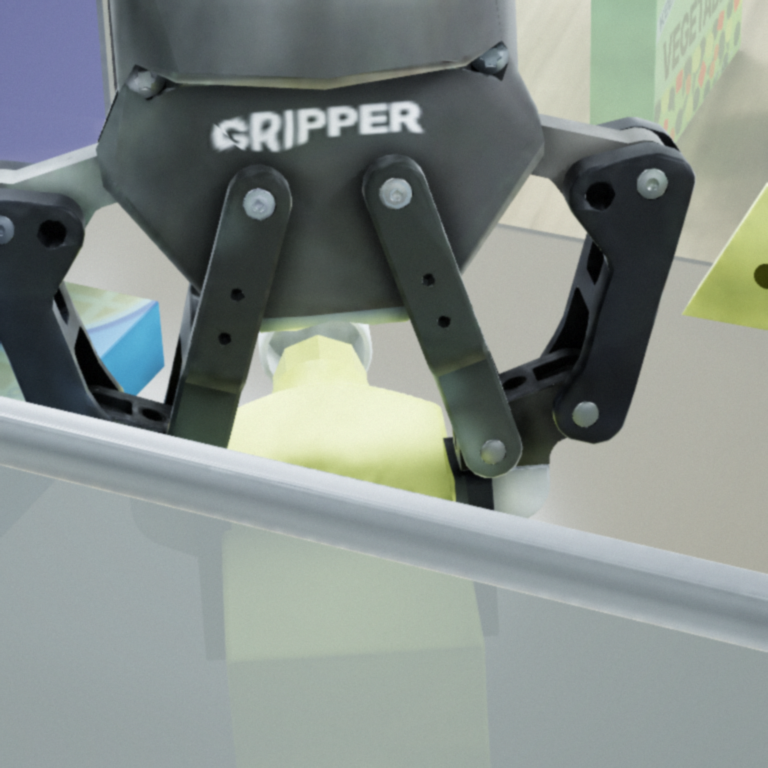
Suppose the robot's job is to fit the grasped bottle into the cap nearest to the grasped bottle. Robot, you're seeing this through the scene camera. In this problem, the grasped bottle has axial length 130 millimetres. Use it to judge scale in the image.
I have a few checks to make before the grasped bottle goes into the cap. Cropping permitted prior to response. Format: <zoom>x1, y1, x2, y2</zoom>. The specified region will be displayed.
<zoom>220, 290, 470, 540</zoom>
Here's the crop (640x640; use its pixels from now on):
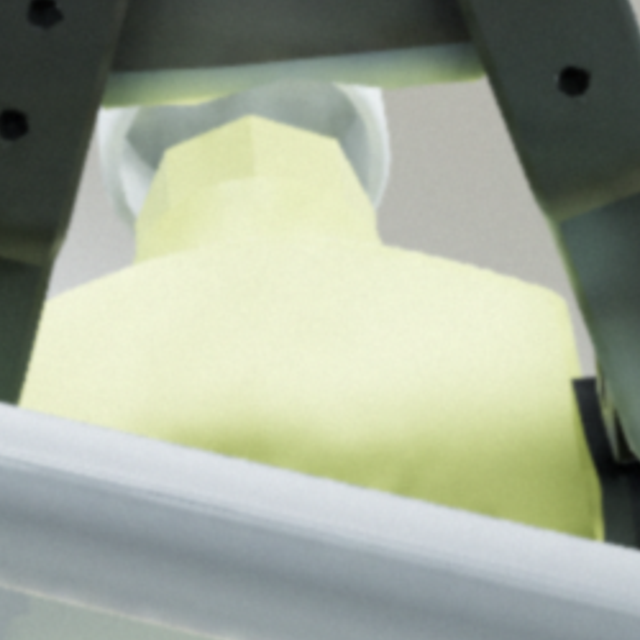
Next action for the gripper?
Shift the grasped bottle 1.7 mm toward the camera. Then guide it straight in.
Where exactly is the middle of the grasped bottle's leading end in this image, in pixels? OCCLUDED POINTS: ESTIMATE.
[254, 216]
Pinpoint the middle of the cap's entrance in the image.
[245, 163]
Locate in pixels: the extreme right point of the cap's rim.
[371, 145]
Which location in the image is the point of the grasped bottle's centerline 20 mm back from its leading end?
[267, 336]
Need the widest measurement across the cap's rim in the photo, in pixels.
251 px
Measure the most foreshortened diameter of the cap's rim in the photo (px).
209 px
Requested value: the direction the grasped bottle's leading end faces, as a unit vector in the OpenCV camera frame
[-0.08, -0.53, 0.84]
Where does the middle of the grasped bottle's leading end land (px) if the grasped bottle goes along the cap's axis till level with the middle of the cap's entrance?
[249, 177]
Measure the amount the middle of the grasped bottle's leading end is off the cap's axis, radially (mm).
1.7 mm
